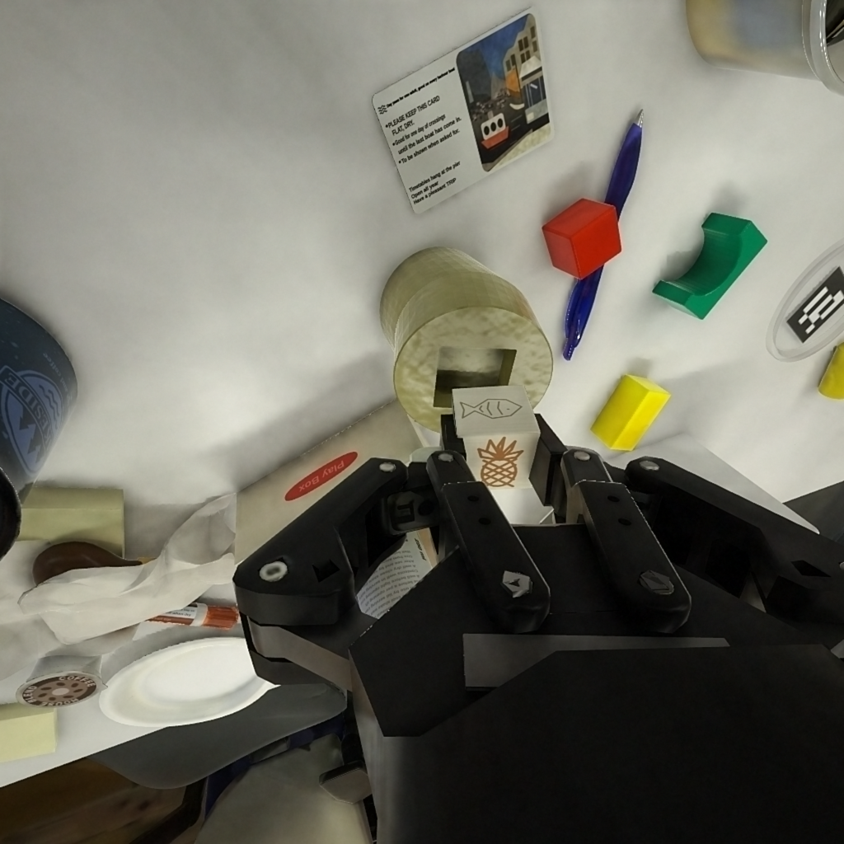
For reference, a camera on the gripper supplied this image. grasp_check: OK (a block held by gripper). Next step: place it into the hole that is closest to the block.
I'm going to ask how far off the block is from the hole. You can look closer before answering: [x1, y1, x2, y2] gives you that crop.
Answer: [380, 280, 610, 510]
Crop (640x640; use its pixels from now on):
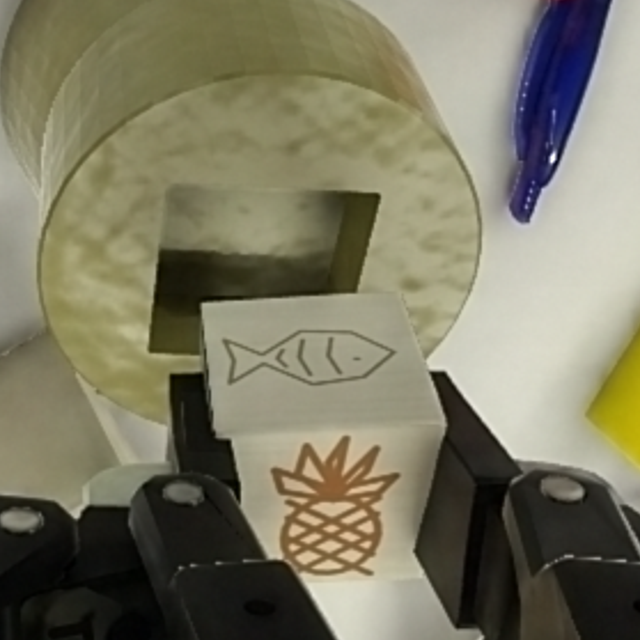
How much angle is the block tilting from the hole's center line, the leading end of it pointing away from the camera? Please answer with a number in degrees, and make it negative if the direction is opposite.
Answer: 3
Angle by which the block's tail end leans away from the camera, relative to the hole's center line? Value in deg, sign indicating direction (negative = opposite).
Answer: -3
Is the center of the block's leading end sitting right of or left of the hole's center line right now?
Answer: Right
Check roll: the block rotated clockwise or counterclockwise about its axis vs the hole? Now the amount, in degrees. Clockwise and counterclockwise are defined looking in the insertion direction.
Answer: Counterclockwise, 8 deg
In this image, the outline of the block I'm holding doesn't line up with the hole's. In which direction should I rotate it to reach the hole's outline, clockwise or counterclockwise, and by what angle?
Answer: Clockwise, 8°.
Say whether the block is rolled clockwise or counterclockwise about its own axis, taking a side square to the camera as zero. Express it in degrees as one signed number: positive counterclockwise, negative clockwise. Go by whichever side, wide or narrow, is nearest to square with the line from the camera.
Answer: -11
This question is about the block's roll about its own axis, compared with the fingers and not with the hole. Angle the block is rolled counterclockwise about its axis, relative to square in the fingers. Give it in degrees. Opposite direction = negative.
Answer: 5
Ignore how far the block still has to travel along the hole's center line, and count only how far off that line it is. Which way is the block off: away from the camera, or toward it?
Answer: away
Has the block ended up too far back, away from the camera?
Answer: Yes
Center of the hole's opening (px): (258, 277)
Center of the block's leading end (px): (296, 374)
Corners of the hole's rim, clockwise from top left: (165, 183), (382, 192), (339, 360), (147, 353)
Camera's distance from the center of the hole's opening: 19.7 cm
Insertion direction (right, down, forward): [-0.03, -0.66, 0.75]
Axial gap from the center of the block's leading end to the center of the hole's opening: 22.7 mm
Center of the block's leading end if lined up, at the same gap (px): (275, 362)
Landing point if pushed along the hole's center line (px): (277, 289)
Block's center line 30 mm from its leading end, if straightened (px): (328, 514)
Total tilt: 3 deg
